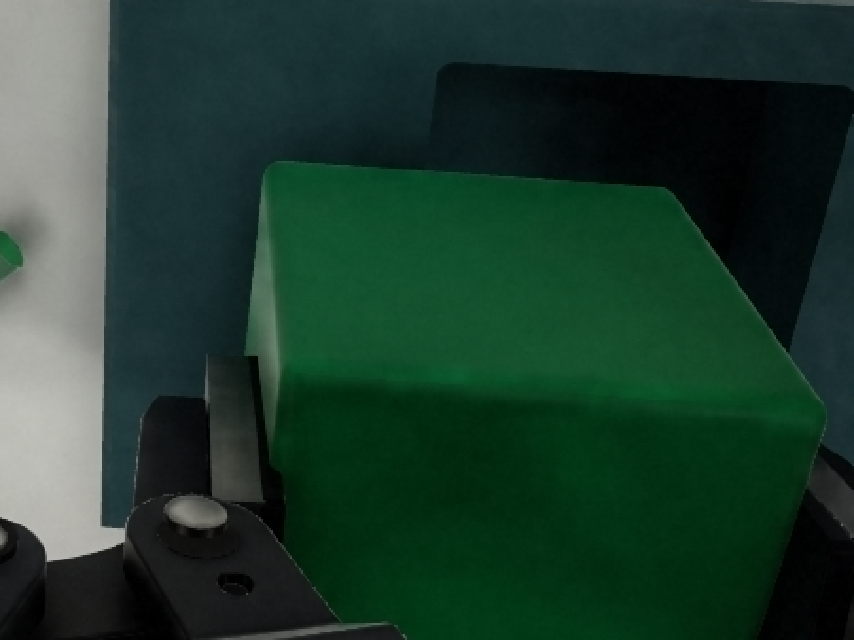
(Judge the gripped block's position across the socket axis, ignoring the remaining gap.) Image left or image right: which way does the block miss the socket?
Image left

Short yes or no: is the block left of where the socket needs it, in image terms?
Yes

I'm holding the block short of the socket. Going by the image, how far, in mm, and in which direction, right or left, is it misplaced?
24 mm, left

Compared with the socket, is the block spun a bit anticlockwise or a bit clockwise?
clockwise

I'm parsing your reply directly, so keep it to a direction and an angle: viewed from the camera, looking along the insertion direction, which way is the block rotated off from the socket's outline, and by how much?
clockwise 2°

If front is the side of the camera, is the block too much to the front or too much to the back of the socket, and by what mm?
Too much to the back, 1 mm.

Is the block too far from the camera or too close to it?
Too far from the camera, by 1 mm.

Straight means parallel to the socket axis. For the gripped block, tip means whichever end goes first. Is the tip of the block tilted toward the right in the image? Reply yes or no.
no

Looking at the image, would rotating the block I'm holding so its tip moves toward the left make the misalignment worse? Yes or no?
Yes

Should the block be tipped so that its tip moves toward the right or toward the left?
Its tip should move toward the right.
